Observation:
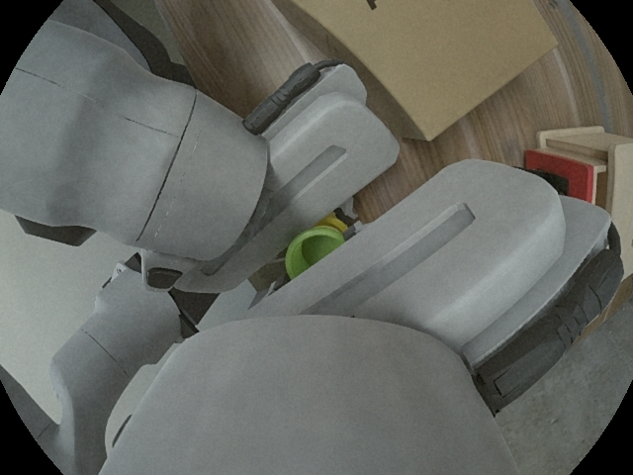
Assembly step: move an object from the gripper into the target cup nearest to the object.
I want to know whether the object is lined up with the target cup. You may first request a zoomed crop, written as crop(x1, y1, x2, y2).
crop(270, 180, 370, 280)
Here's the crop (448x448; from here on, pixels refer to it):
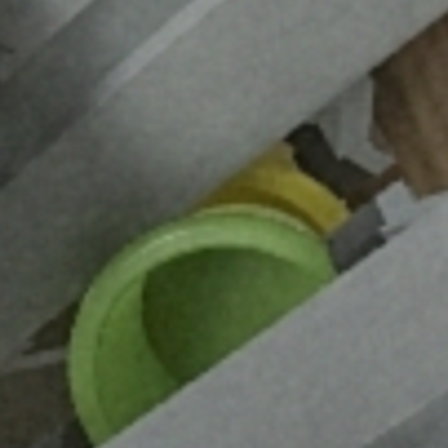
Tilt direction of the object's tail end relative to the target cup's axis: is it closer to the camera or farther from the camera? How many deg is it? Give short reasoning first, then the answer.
If it were straight, the object would be seen about 28° from end-on
It's seen about 17° from end-on
Its tail end leans 28 - 17 = 11° closer to the camera, so its leading end points farther from the camera
=> Closer, 11°
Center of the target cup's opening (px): (234, 293)
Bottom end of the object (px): (241, 307)
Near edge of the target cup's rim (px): (259, 189)
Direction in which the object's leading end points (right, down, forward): [0.08, -0.25, 0.97]
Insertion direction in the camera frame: [0.14, -0.42, 0.90]
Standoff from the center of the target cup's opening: 9.5 mm
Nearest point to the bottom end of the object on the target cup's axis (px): (228, 315)
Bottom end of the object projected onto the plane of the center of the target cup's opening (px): (246, 285)
